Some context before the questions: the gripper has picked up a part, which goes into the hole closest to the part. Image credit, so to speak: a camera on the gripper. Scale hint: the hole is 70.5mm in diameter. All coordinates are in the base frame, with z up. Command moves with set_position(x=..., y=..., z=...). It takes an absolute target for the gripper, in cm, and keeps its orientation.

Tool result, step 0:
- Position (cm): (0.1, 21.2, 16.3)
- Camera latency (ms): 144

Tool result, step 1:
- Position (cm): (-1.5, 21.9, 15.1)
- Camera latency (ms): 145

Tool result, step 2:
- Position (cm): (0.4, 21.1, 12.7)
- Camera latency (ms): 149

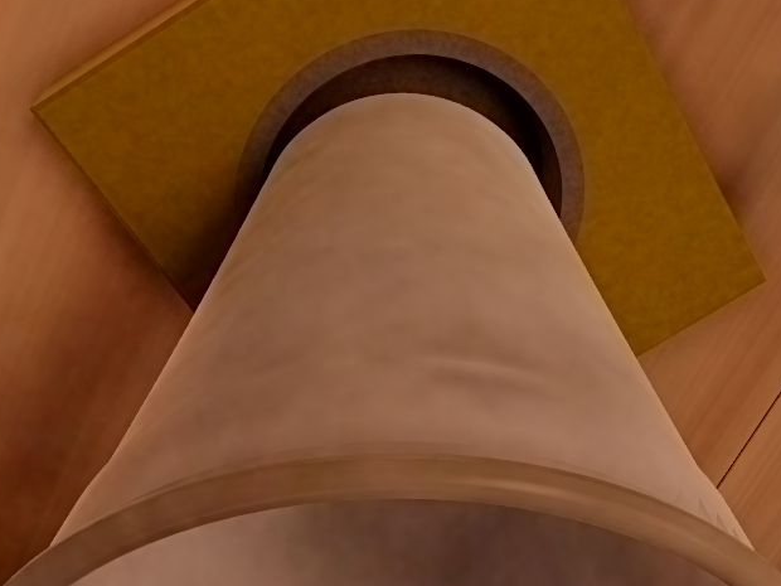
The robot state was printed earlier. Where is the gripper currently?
(0.4, 21.1, 12.7)

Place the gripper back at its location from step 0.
set_position(x=0.1, y=21.2, z=16.3)
